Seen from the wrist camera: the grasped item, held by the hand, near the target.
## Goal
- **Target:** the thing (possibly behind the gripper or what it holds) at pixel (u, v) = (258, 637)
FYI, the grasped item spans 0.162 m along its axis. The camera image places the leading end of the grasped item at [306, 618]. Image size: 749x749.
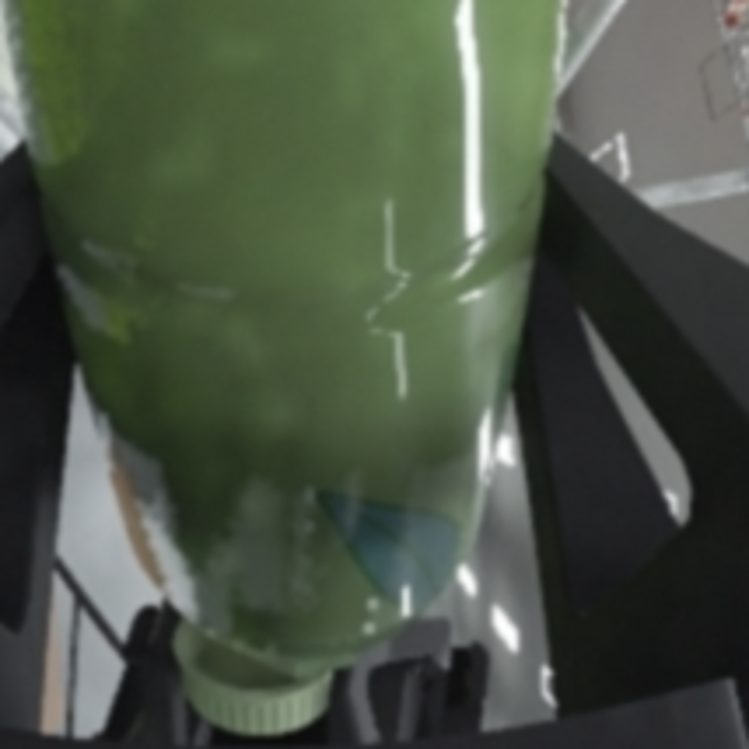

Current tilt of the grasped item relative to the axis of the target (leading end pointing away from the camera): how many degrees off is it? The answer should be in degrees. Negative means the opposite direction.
15
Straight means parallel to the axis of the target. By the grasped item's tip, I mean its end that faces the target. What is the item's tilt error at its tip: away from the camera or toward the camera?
The tip is off by 15° away from the camera.
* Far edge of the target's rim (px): [256, 588]
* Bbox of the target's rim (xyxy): [184, 588, 333, 690]
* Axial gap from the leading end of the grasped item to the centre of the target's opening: 6.0 mm
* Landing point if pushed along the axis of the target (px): [307, 636]
